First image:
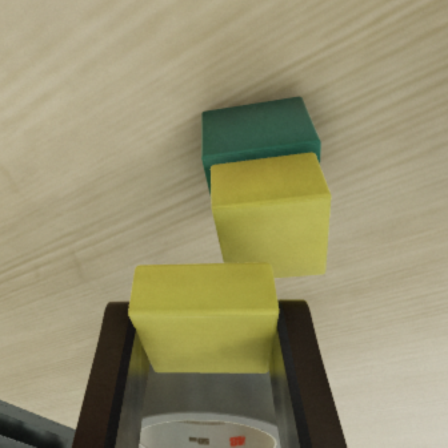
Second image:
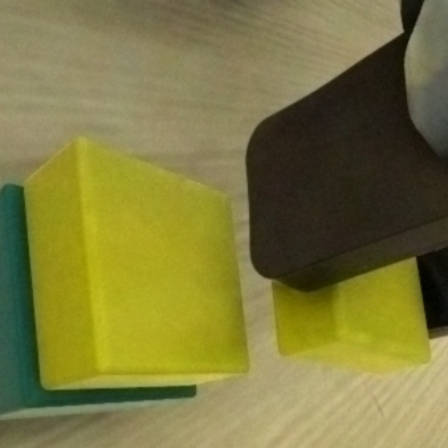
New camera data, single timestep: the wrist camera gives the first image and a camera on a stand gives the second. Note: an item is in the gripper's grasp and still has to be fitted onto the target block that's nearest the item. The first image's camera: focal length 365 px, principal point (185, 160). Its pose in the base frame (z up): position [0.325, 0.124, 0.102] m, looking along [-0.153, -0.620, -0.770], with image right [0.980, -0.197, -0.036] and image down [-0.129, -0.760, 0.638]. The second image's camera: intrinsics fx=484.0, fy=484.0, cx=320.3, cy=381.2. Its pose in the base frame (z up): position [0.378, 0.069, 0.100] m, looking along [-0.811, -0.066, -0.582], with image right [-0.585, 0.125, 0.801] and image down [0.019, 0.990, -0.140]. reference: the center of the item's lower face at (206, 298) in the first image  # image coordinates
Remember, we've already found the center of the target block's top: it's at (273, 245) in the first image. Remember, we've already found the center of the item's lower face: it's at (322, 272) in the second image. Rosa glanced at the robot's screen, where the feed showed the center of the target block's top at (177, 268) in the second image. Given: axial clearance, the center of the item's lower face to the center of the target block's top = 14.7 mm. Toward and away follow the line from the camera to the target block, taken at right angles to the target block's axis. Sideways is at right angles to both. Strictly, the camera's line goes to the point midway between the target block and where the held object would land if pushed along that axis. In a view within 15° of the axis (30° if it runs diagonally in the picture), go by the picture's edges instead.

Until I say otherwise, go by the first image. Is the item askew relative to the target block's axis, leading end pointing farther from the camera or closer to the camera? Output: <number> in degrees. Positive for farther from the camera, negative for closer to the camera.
-3

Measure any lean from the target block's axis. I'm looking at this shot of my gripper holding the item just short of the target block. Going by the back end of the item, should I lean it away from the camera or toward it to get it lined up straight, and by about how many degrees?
Toward the camera, 3°

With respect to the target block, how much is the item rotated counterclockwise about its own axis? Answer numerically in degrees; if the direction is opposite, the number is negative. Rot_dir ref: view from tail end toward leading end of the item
-6

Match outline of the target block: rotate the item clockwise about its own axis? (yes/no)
no
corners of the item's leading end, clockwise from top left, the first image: (134, 262), (271, 259), (264, 327), (157, 328)
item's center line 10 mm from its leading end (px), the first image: (206, 343)
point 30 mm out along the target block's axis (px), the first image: (296, 369)
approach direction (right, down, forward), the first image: [0.04, -0.64, 0.77]
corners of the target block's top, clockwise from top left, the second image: (75, 129), (233, 193), (254, 373), (99, 374)
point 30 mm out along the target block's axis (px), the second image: (339, 197)
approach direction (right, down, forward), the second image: [-0.80, 0.14, 0.58]
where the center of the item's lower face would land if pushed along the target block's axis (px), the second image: (257, 294)
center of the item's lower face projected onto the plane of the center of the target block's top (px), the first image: (206, 247)

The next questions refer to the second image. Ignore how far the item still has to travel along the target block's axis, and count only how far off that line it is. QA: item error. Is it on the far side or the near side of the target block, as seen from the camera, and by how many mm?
Far side, 15.4 mm

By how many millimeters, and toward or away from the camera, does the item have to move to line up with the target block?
15.4 mm toward the camera.
